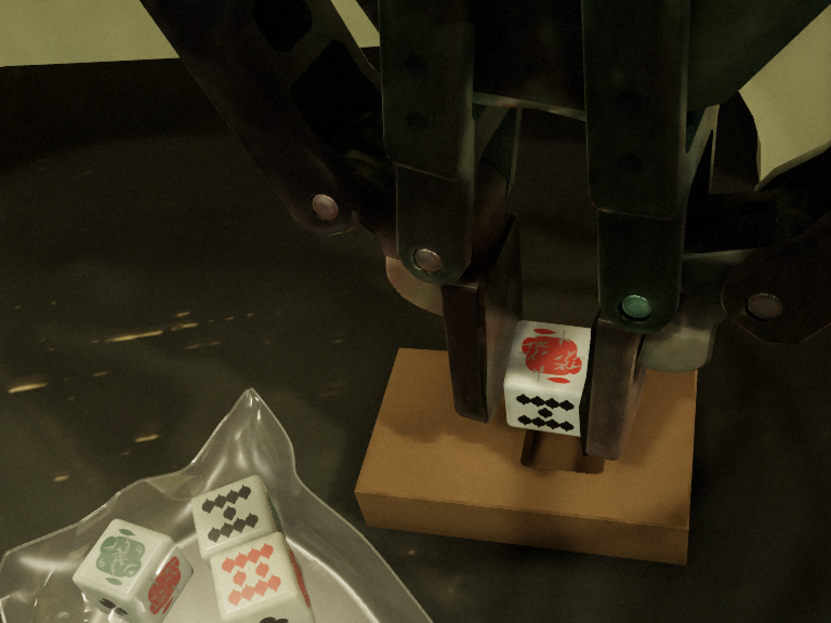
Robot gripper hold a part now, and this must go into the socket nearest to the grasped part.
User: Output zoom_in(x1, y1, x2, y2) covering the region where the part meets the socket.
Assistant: zoom_in(460, 250, 730, 520)
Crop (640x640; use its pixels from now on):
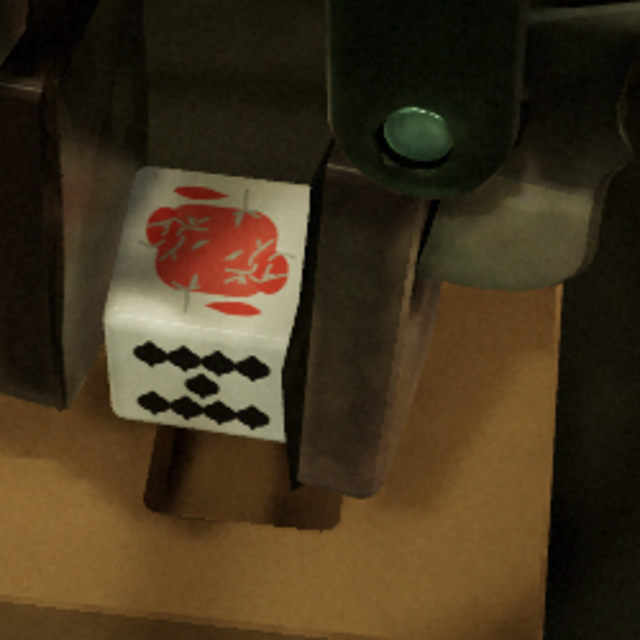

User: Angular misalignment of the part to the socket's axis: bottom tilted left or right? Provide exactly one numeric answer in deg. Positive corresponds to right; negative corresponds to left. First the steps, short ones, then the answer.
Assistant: Bottom at [218, 355]
10 mm back along its center line: [215, 289]
If it were straight, that would be at [210, 280]
The difference has a component of 4.1 px right
At about 12.34 px/mm, that's 4.1 / 12.34 = 0.3 mm
Its tail end leans asin(0.3 / 10) = 2° that way, so its bottom points left
Answer: -2

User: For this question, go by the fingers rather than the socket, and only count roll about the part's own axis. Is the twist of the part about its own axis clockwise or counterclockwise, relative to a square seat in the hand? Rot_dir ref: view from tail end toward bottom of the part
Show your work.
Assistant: Across its bottom, its midline runs from [126, 343] to [312, 367]
Square in the fingers, that would run from [130, 330] to [309, 381]
So it's rolled about 10° counterclockwise
Answer: counterclockwise

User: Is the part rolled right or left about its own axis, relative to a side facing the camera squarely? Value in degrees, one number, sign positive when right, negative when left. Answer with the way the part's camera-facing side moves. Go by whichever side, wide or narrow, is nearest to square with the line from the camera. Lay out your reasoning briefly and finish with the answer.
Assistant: Across its bottom, its midline runs from [126, 343] to [312, 367]
Square to the camera, that would run from [125, 358] to [313, 352]
So it's rolled about 11° left
Answer: -11

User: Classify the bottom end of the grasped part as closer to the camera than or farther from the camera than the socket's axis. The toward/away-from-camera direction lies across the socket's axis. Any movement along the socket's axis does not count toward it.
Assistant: closer

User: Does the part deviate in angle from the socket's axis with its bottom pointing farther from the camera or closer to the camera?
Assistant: farther

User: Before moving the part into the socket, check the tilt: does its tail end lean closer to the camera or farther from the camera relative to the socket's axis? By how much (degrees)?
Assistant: 5° closer

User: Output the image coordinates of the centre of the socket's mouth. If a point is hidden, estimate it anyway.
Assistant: [251, 441]

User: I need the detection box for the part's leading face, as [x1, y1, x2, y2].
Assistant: [109, 266, 325, 450]

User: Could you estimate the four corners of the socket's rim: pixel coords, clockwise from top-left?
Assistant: [170, 356], [358, 371], [338, 532], [140, 512]

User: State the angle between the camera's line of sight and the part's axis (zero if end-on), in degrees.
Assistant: 32

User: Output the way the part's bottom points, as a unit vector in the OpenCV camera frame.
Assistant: [0.13, 0.61, 0.78]

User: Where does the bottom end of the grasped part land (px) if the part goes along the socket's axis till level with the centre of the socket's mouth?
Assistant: [229, 457]
